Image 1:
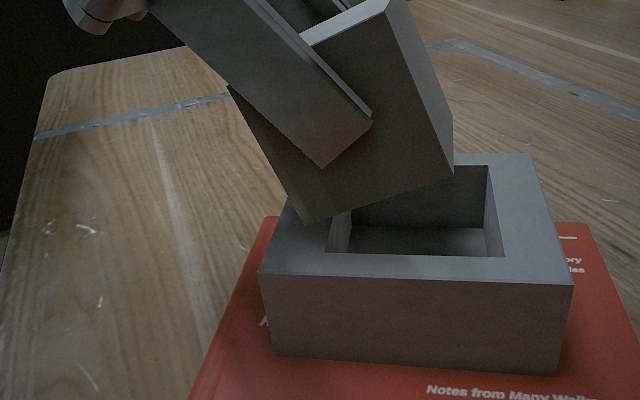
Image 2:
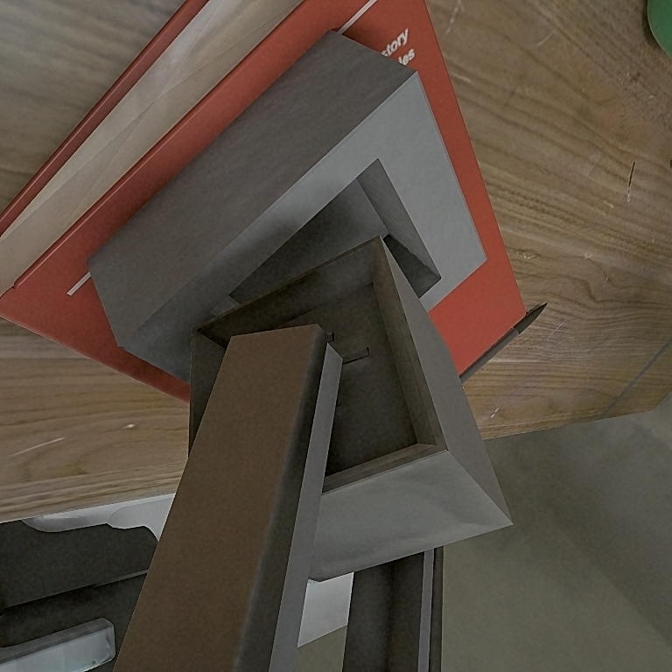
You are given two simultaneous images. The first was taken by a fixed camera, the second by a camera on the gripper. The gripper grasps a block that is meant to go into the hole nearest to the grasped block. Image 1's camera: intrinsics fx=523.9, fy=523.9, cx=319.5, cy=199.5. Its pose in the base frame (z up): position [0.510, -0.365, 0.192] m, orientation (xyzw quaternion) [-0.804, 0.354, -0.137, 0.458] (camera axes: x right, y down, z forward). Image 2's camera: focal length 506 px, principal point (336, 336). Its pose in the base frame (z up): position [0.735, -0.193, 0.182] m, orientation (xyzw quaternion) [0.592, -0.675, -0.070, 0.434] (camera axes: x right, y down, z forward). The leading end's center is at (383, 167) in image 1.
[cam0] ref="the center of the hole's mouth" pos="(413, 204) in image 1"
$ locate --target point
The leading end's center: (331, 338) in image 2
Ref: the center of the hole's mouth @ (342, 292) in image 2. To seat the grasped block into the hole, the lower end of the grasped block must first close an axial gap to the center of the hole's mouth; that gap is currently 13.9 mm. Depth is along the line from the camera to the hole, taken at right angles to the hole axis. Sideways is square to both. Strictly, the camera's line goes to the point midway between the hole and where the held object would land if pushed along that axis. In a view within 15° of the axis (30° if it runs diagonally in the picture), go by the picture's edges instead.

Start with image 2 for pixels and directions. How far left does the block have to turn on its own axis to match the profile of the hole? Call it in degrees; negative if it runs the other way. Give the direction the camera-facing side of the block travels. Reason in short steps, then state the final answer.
Across its leading end, its midline runs from (252, 374) to (419, 299)
Matched to the hole, that would run from (252, 375) to (418, 298)
So it's rolled about 1° right
Answer: 1
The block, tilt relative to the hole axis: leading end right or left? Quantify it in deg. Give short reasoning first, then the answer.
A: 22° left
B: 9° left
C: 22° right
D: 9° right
Leading end at (331, 338)
50 mm back along its center line: (364, 514)
If it were straight, that would be at (443, 476)
The difference has a component of 83.6 px left
At about 4.49 px/mm, that's 83.6 / 4.49 = 18.6 mm
Its tail end leans asin(18.6 / 50) = 22° that way, so its leading end points right
Answer: C
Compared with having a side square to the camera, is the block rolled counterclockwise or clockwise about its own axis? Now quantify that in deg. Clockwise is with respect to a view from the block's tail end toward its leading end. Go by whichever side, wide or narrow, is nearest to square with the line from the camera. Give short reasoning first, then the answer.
Across its leading end, its midline runs from (252, 374) to (419, 299)
Square to the camera, that would run from (237, 356) to (424, 321)
So it's rolled about 21° counterclockwise
Answer: 21° counterclockwise
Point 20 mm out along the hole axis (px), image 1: (413, 158)
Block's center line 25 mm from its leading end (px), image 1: (355, 108)
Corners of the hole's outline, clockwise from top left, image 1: (346, 165), (488, 165), (505, 257), (324, 252)
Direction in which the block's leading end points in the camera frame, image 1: [0.44, 0.82, 0.36]
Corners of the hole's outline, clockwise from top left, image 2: (209, 311), (378, 157), (442, 278), (316, 390)
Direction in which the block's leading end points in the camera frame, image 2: [-0.15, -0.77, 0.62]
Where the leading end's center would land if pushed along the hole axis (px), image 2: (308, 310)
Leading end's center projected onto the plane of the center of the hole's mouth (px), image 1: (384, 198)
